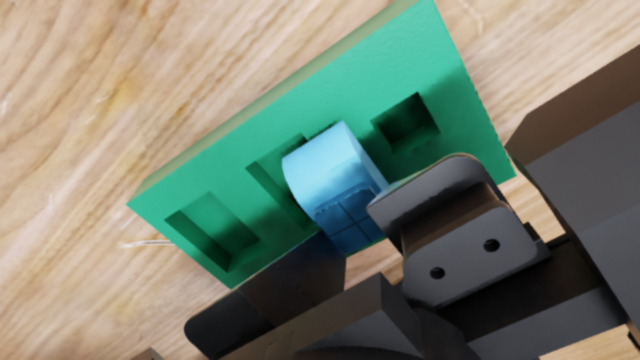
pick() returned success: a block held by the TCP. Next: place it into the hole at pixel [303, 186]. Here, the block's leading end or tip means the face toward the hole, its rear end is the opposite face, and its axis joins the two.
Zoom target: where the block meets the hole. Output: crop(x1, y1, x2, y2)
crop(180, 20, 520, 360)
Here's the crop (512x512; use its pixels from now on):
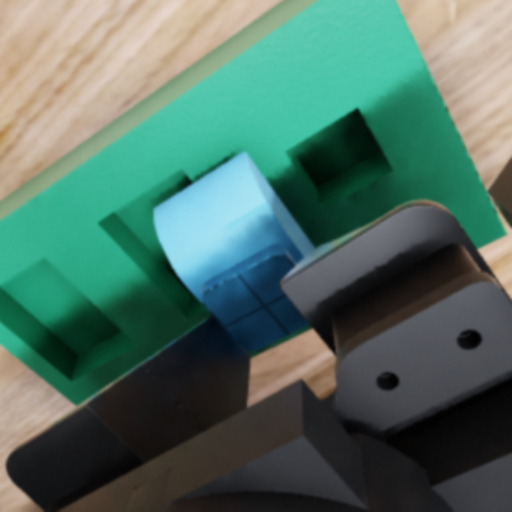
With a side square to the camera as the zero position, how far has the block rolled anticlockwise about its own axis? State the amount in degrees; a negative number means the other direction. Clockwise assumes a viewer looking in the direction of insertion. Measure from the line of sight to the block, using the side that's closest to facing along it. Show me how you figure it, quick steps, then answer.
Across its leading end, its midline runs from [200, 262] to [289, 212]
Square to the camera, that would run from [191, 243] to [296, 232]
So it's rolled about 28° anticlockwise
Final answer: 28
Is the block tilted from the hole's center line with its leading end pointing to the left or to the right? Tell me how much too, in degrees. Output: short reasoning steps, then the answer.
Leading end at [243, 238]
20 mm back along its center line: [248, 278]
If it were straight, that would be at [247, 278]
The difference has a component of 1.2 px to the right
At about 3.7 px/mm, that's 1.2 / 3.7 = 0.3 mm
Its rear end leans asin(0.3 / 20) = 1° that way, so its leading end points to the left
Final answer: Left, 1 deg
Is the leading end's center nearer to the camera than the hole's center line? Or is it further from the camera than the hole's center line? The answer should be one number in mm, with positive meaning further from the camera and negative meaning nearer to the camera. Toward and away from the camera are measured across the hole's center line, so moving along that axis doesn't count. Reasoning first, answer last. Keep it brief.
Leading end at [243, 238], hole at [185, 250]
Gap along the axis ≈ 11.3 mm
Pushed straight in, it lands at [242, 218]
Its miss has a component of 32.4 px nearer to the camera
Scale that way ≈ 2.59 px/mm
Offset = 32.4 / 2.59 = 12.5 mm
Final answer: -12.5
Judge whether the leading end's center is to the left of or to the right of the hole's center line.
Right
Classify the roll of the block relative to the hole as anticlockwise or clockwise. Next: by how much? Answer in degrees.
0 deg
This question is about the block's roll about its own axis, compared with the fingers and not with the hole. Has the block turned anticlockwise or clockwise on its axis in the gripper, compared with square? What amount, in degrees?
Clockwise, 5 deg
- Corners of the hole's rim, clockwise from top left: [96, 222], [181, 168], [268, 277], [188, 319]
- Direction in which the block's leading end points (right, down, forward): [-0.01, -0.55, 0.83]
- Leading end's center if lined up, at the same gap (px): [183, 271]
